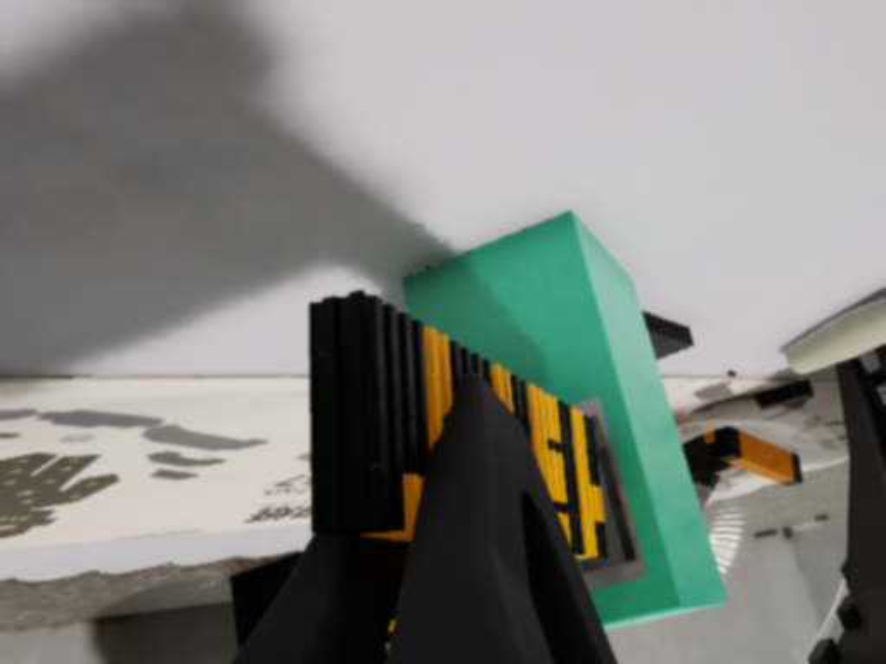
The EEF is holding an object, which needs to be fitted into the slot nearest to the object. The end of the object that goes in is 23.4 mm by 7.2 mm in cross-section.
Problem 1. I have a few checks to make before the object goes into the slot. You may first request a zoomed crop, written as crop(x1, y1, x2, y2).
crop(330, 240, 720, 630)
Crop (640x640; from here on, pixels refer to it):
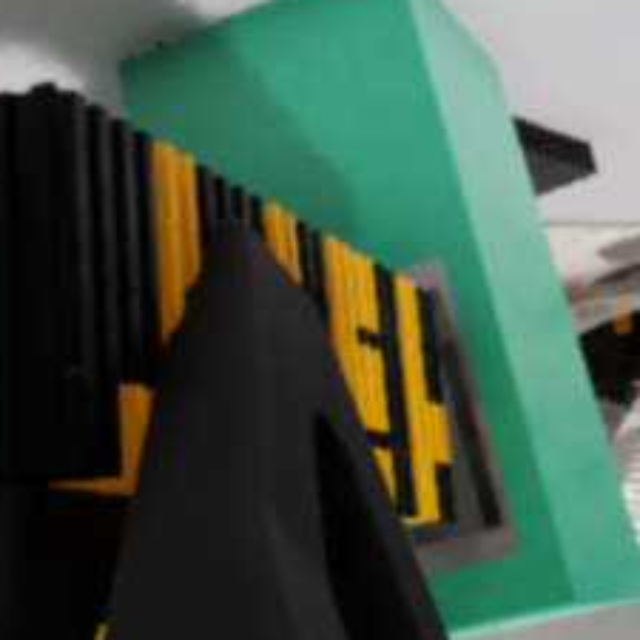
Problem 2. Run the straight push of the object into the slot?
No. Roll the object 9 degrees anticlockwise, as seen from its rear end. Then push it straight in.
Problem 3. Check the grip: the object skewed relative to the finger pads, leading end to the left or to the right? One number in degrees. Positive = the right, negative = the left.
0
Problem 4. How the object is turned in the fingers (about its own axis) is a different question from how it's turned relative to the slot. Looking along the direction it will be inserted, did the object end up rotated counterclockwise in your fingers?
No
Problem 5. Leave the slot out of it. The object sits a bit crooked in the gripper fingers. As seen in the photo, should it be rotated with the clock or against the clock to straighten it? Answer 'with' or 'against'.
against
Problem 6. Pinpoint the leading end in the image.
(415, 410)
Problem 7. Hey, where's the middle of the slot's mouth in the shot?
(427, 414)
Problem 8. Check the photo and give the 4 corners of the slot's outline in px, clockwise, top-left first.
(357, 310), (439, 285), (503, 526), (415, 547)
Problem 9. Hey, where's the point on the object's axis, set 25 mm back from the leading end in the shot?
(329, 382)
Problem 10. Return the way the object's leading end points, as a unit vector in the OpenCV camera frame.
[0.44, 0.25, 0.86]
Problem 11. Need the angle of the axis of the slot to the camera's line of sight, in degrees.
17
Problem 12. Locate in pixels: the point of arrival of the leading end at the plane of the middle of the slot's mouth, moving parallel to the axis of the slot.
(426, 414)
